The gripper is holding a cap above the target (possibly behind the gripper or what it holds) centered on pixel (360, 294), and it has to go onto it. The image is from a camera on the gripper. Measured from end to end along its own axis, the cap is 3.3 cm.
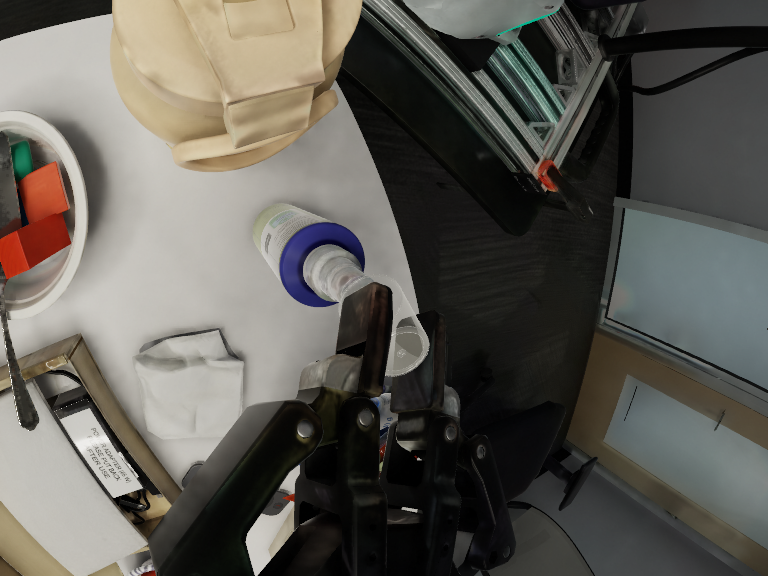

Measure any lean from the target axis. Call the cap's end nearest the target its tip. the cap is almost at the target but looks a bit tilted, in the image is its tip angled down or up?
its tip is angled up.
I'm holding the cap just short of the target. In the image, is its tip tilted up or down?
Up
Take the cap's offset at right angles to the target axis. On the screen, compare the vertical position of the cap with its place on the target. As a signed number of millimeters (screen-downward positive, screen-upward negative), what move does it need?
+1.4 mm
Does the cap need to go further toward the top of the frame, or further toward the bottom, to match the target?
Further toward the bottom
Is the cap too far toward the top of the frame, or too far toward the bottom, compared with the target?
Too far toward the top
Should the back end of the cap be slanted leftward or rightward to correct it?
It should be slanted rightward.
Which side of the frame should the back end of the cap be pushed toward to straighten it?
Right
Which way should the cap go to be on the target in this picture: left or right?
right
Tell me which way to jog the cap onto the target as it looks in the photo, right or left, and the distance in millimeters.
Right, 1.7 millimeters
